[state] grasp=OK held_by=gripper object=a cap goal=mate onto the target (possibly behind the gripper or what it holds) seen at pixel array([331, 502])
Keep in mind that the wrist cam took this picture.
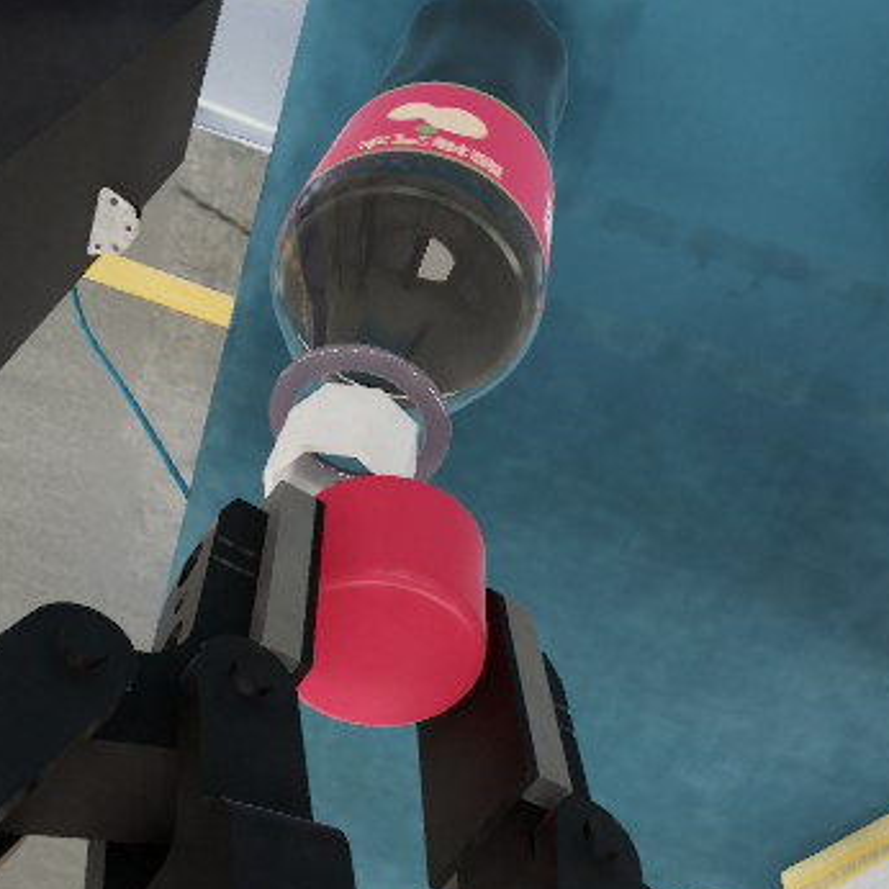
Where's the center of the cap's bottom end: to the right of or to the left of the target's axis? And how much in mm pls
Right, 10.7 mm
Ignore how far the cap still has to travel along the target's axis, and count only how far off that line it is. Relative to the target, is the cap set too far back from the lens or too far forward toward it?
Too far forward toward the lens, 7.1 mm.
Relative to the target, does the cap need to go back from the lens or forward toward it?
Back from the lens, 7.1 mm.
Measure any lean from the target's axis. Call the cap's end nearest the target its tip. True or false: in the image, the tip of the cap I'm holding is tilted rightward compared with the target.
False
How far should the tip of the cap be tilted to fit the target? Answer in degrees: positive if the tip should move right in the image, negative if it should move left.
+6.6°
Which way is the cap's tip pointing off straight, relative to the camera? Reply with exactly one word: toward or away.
away
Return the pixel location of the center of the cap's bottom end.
(385, 553)
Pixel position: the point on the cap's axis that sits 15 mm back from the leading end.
(378, 627)
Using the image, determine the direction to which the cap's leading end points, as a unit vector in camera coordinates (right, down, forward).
[0.03, -0.47, 0.88]
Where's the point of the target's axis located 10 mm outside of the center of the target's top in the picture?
(317, 543)
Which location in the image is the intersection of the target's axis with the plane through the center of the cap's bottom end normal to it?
(310, 565)
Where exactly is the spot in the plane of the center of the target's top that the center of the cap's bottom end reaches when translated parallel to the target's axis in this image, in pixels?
(402, 489)
